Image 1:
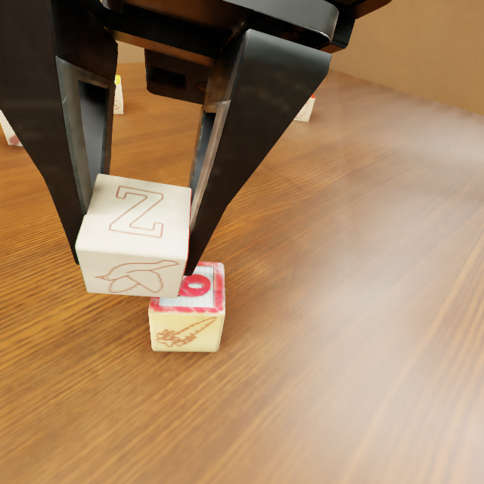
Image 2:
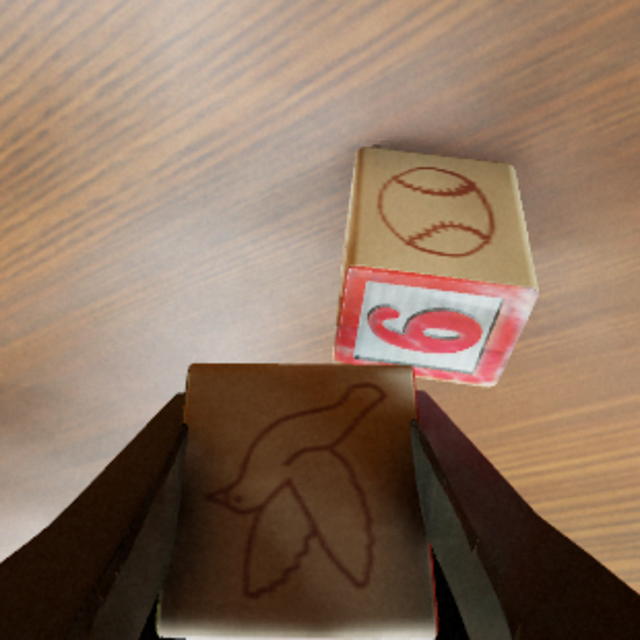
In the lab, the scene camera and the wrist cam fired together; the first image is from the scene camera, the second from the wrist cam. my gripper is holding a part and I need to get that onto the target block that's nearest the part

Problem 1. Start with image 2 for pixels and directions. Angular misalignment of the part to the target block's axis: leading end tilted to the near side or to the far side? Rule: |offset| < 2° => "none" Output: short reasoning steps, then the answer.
If it were straight, the part would be seen about 62° from end-on
It's seen about 74° from end-on
Its tail end leans 74 - 62 = 12° to the far side, so its leading end points to the near side
So: near side
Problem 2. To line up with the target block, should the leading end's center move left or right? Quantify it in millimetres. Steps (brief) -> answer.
Leading end at (301, 392), target block at (426, 332)
Gap along the axis ≈ 13.2 mm
Pushed straight on, it lands at (311, 319)
Its miss has a component of 115.4 px left
Scale that way ≈ 5.97 px/mm
Offset = 115.4 / 5.97 = 19.3 mm
So: right, 19.3 mm
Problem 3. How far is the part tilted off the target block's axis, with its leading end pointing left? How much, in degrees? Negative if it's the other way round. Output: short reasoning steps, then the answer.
Leading end at (301, 392)
20 mm back along its center line: (299, 546)
If it were straight, that would be at (282, 538)
The difference has a component of 15.5 px right
At about 7.57 px/mm, that's 15.5 / 7.57 = 2.0 mm
Its tail end leans asin(2.0 / 20) = 6° that way, so its leading end points left
So: 6
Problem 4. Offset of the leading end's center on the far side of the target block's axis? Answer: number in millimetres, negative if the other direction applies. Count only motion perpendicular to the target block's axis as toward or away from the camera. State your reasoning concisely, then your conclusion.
Image 2: leading end at (301, 392), target block at (426, 332)
Image 1: leading end at (139, 261), target block at (189, 285)
Let g be the gap along the axis, d the offset away from image 2's camera, and s the offset to the right in image 2
s ≈ -19.3 mm
In image 2 it looks 9.3 mm out along the axis: 0.83 g + 0.56 d + 0.06 s = 9.3
In image 1 it looks 8.3 mm out along the axis: 0.64 g - 0.77 d + 0.05 s = 8.3
Solving: g = 13.3 mm, d = -1.0 mm
So: -1.0
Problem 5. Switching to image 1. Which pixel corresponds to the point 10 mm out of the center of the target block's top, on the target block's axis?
(190, 269)
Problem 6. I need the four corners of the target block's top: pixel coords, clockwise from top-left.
(157, 258), (224, 261), (226, 315), (147, 313)
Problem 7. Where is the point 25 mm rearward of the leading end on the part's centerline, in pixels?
(140, 221)
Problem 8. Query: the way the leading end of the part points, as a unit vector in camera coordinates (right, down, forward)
[-0.27, 0.57, 0.77]
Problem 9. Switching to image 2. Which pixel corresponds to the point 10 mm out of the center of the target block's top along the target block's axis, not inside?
(428, 388)
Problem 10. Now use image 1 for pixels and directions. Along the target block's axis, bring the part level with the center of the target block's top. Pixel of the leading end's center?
(142, 284)
